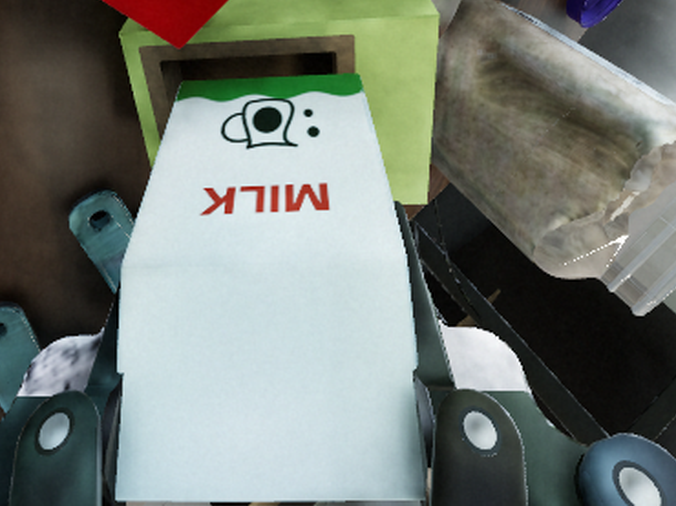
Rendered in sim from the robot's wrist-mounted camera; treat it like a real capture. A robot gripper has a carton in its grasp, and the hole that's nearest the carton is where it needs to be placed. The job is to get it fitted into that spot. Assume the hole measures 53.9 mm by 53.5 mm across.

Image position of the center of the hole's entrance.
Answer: (255, 127)
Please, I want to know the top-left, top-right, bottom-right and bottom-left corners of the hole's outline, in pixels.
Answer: (159, 60), (336, 51), (340, 186), (186, 191)
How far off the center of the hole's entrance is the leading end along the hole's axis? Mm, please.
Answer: 9.9 mm
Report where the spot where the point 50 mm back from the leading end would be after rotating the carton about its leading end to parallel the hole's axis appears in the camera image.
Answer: (271, 318)
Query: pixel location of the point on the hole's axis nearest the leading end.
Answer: (253, 149)
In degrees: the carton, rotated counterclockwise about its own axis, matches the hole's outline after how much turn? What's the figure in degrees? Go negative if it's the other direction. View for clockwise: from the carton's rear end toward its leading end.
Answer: 0
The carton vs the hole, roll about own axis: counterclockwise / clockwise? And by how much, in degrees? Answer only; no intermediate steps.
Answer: 0°
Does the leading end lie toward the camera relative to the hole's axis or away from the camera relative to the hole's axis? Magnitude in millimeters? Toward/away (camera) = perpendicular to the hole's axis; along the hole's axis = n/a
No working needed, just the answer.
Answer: Toward, 2.5 mm
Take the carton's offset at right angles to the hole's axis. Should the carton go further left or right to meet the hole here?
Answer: left
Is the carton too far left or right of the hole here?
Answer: right
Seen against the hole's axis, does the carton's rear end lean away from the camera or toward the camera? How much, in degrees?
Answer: Away, 1°
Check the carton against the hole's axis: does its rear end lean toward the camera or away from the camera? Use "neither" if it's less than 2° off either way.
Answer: neither
